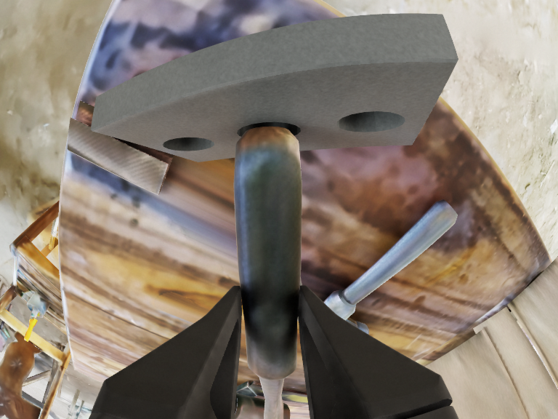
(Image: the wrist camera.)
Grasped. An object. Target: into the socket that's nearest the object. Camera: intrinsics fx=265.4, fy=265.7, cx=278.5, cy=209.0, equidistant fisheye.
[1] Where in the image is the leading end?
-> (266, 131)
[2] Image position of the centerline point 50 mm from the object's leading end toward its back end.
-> (268, 251)
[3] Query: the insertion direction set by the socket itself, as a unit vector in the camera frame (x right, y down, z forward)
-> [-0.01, -1.00, 0.03]
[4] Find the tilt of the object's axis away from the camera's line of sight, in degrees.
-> 74.5°
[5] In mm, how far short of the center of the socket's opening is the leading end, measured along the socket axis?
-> 1.0 mm
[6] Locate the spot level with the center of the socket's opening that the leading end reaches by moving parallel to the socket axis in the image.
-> (266, 129)
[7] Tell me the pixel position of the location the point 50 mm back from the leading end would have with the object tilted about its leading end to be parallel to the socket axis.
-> (267, 252)
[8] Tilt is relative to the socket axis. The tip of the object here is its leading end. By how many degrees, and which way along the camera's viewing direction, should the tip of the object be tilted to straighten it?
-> 3.2° away from the camera
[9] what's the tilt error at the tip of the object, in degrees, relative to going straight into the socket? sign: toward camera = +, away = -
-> +3.2°
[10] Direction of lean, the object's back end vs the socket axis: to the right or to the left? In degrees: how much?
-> Right, 0.4°
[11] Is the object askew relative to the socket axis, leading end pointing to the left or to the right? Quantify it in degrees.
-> Left, 0.4°
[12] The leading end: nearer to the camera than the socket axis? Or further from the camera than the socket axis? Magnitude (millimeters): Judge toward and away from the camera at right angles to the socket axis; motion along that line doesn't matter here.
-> Nearer, 3.2 mm
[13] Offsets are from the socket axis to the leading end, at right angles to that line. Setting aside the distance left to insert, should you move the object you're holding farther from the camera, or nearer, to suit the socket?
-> Farther
